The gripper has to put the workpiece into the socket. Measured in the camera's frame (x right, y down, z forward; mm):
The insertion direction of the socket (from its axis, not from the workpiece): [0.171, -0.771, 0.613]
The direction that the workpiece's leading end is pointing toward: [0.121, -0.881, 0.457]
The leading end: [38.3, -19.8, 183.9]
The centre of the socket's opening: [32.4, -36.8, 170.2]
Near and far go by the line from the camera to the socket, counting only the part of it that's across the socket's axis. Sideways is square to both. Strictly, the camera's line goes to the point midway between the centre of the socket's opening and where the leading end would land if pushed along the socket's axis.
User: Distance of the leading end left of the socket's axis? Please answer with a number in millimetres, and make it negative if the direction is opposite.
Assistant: -4

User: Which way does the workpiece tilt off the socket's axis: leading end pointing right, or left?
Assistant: Left

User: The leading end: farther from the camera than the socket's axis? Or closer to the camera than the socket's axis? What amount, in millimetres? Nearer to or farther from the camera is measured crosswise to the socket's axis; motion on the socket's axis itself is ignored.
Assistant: Farther, 22 mm

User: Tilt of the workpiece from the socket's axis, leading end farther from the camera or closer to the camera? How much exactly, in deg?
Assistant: Closer, 11°
